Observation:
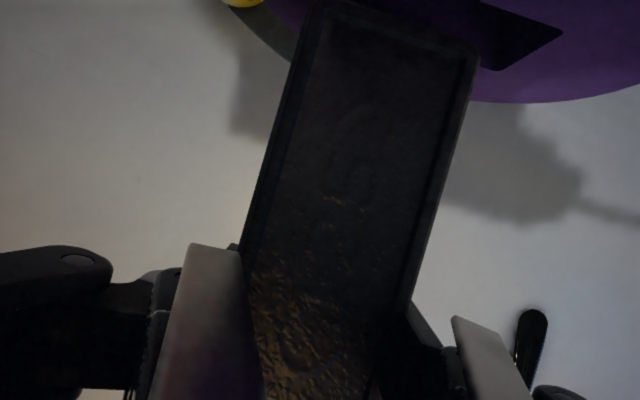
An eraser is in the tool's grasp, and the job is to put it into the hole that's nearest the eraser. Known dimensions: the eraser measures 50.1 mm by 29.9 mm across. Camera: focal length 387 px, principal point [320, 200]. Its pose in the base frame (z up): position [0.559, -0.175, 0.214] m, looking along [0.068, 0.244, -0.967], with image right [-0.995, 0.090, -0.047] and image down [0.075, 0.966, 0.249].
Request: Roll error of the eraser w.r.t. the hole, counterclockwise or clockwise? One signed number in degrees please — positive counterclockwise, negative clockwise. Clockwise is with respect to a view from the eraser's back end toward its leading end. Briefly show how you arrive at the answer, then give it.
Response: Across its leading end, its midline runs from [315, 12] to [458, 60]
Matched to the hole, that would run from [315, 13] to [459, 59]
So it's rolled about 1° clockwise
So: -1

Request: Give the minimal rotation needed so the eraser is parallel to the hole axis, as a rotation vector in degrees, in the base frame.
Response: [0, 0, -1]

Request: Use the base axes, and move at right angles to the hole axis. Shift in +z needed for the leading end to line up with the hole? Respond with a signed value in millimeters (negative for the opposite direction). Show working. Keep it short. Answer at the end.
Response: Move right ≈ 13.4 mm, along [-0.93, 0.34, 0.13]
Move away from the camera ≈ -12.7 mm, along [-0.03, 0.28, -0.96]
z: 13.4 × 0.13 + -12.7 × -0.96 = 13.9 mm
So: 13.9

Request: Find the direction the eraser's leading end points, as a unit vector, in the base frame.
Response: [-0.35, -0.90, -0.25]

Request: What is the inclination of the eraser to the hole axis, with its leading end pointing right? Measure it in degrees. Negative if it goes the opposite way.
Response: -1

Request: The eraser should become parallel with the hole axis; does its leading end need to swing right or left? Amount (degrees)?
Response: right, 1°

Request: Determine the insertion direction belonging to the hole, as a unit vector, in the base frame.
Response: [-0.36, -0.90, -0.25]

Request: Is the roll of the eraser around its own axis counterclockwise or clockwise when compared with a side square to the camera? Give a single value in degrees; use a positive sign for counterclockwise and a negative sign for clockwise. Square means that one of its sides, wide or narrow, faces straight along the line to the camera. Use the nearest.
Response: -8

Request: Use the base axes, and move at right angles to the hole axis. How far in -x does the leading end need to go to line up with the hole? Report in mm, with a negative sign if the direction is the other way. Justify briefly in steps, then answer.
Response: Move right ≈ 13.4 mm, along [-0.93, 0.34, 0.13]
Move away from the camera ≈ -12.7 mm, along [-0.03, 0.28, -0.96]
x: 13.4 × -0.93 + -12.7 × -0.03 = -12.1 mm
So: 12.1

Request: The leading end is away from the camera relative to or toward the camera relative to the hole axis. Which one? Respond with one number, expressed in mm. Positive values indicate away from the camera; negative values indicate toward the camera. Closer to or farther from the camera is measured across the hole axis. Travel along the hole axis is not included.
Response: 12.7

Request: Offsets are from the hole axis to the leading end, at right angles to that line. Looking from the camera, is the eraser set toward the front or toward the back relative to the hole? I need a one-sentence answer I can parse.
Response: It is set toward the back.
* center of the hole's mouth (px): [440, 25]
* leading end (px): [388, 37]
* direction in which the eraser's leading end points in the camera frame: [0.28, -0.96, 0.00]
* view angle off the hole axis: 63°
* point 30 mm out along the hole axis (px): [408, 131]

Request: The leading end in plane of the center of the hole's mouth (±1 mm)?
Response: yes
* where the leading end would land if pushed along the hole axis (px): [389, 34]
